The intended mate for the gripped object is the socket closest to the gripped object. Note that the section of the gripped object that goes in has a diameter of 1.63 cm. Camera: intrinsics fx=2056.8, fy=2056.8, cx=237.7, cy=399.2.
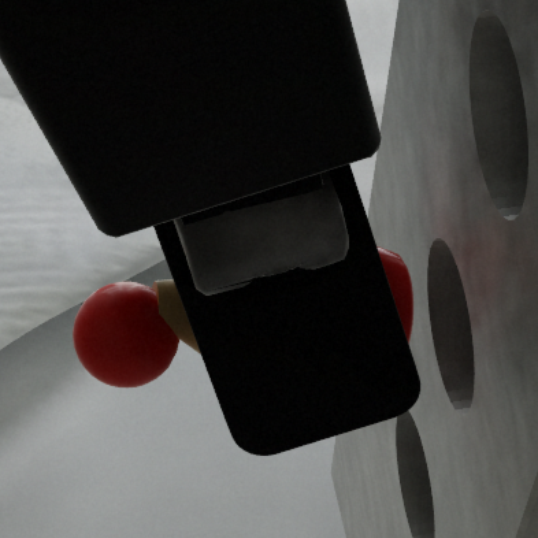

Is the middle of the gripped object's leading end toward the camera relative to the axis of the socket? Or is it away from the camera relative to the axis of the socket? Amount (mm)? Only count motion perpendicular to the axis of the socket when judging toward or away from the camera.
Toward, 1.6 mm
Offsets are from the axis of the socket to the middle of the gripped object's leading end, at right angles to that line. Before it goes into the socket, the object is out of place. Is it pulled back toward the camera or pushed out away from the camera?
Pulled back
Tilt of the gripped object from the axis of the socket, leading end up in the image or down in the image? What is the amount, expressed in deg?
Down, 8°
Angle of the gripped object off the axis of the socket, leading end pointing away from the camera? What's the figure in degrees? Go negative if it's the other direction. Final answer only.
4
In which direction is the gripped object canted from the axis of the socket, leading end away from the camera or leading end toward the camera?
Away
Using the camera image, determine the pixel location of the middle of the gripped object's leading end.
(401, 307)
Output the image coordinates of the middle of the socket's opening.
(450, 327)
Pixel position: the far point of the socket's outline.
(431, 329)
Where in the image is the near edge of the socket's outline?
(470, 324)
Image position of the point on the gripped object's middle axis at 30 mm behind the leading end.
(145, 308)
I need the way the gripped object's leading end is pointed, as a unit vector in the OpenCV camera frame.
[0.98, -0.01, 0.19]
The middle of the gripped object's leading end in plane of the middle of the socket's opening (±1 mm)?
No
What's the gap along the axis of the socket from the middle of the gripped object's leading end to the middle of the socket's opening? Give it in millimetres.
5.7 mm
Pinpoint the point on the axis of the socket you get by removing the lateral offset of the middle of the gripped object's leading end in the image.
(402, 334)
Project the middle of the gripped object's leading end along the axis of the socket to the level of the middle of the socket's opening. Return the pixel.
(449, 300)
